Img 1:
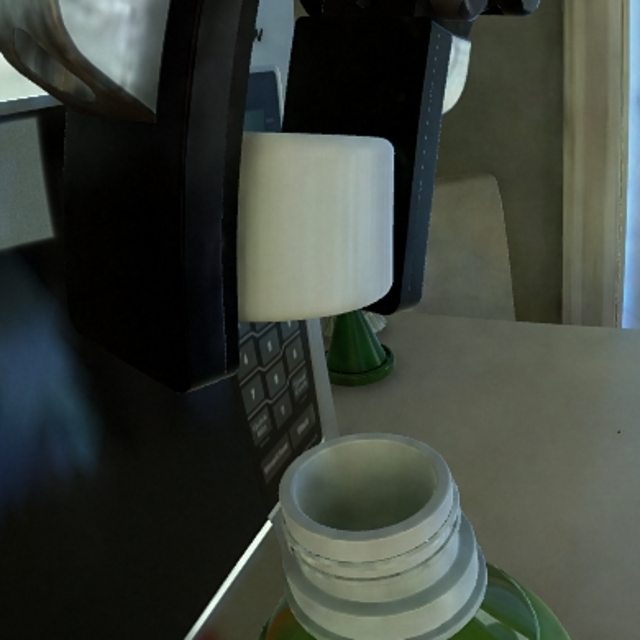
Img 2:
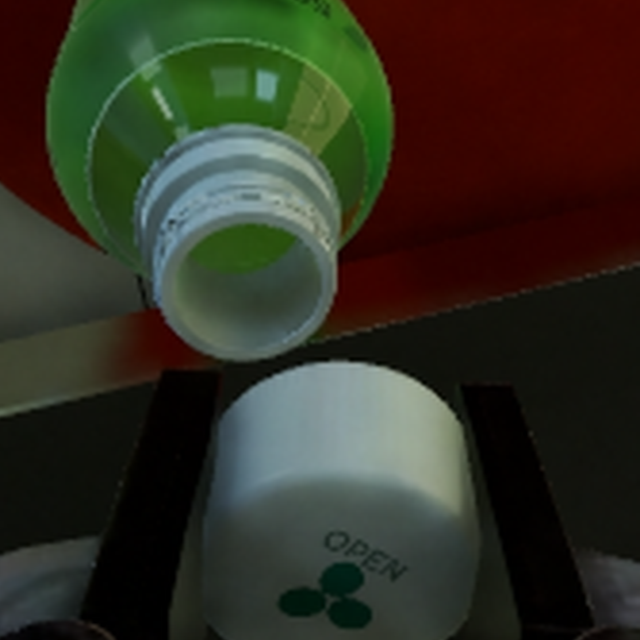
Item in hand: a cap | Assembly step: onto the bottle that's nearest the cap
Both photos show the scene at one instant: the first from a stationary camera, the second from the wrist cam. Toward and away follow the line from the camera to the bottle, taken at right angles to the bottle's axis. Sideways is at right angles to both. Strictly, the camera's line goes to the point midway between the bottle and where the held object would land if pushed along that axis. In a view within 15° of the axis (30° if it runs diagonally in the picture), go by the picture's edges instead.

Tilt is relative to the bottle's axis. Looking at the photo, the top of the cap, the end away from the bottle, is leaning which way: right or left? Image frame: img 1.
right

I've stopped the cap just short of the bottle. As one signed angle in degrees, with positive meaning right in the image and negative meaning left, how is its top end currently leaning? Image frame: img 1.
7°

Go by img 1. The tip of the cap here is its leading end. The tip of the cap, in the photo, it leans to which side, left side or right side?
left

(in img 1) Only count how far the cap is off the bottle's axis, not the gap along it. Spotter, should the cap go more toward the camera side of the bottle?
No

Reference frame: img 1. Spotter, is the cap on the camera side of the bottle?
Yes

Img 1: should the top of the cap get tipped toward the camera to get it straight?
yes

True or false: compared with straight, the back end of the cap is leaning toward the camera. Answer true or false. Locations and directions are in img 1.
false

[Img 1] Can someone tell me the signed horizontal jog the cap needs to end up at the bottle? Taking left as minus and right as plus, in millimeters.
+8 mm
